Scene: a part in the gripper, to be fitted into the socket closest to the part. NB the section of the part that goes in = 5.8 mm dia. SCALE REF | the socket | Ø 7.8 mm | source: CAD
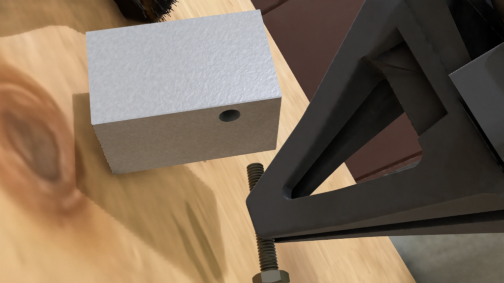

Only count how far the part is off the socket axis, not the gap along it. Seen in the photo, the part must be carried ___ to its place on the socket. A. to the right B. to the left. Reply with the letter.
B

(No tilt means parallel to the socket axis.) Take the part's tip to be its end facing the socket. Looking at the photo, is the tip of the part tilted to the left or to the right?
To the right.

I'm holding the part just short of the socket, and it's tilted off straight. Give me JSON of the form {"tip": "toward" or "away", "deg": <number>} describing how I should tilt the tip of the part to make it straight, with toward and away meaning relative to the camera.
{"tip": "away", "deg": 3}

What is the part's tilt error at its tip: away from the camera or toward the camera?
The tip is off by 3° toward the camera.
